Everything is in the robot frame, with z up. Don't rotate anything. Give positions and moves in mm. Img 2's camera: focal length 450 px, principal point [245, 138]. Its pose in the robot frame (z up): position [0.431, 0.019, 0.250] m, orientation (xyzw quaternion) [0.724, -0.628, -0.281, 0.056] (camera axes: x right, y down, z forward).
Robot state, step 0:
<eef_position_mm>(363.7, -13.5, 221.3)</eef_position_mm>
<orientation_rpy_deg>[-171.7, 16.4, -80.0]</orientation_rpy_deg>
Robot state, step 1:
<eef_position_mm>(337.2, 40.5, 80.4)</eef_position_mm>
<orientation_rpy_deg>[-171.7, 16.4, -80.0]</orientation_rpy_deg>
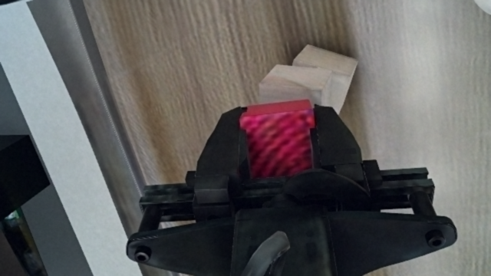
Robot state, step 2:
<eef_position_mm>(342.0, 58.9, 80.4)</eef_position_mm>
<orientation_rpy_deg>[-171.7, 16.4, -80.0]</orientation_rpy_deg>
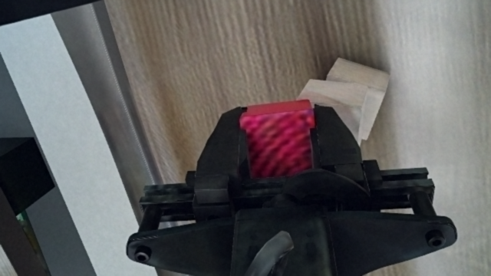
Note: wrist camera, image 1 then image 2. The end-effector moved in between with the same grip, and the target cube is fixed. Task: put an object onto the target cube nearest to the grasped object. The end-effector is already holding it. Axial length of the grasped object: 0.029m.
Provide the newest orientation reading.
[-171.7, 16.4, -80.0]
